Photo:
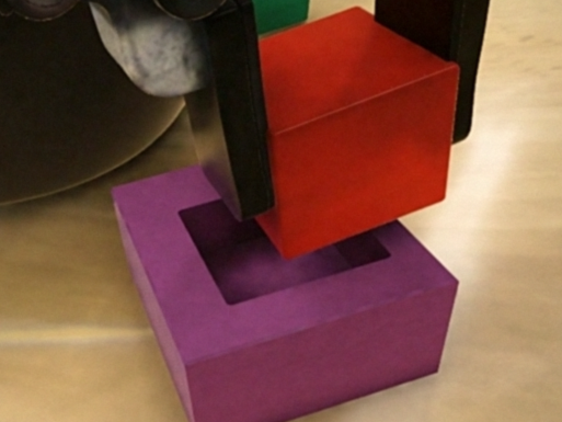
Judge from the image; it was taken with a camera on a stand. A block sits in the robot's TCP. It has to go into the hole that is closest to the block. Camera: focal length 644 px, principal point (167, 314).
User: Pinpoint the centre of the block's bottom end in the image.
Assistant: (326, 187)
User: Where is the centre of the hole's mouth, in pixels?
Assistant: (276, 231)
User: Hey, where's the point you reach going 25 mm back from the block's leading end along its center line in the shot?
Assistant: (320, 71)
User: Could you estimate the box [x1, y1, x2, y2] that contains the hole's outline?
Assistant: [176, 171, 393, 306]
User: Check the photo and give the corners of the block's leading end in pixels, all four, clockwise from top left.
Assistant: (222, 176), (359, 125), (448, 201), (285, 263)
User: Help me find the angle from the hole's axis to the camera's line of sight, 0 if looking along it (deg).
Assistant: 53°
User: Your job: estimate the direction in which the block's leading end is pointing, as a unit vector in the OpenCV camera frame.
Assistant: [0.21, 0.68, 0.70]
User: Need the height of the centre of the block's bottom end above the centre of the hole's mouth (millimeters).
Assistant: 6.9 mm
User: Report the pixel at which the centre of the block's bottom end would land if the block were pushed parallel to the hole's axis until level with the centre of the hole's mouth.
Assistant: (325, 215)
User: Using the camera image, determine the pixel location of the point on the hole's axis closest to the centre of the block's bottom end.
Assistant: (275, 204)
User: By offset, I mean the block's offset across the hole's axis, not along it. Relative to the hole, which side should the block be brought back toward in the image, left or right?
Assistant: Left
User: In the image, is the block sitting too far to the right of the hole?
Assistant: Yes
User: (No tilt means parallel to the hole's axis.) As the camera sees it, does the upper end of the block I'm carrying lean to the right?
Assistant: No
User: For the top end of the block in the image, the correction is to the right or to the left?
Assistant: right
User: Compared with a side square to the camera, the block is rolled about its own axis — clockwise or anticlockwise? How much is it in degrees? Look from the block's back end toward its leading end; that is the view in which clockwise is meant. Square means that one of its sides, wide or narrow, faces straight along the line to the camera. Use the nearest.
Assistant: Anticlockwise, 25°
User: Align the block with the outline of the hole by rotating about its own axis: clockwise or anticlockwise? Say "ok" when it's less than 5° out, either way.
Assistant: ok
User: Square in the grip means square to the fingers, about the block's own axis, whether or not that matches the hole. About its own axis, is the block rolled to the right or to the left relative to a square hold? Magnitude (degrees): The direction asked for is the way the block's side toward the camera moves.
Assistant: 0°
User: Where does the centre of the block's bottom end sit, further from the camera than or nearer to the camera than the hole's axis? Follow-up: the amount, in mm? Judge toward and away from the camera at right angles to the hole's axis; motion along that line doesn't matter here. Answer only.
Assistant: Further, 5.3 mm
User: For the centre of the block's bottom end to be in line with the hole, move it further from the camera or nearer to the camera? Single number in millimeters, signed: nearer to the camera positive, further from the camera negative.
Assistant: 5.3
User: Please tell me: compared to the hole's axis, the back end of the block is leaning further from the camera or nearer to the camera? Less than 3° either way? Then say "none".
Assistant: none
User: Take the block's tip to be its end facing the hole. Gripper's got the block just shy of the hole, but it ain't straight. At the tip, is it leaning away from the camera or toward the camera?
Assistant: Away
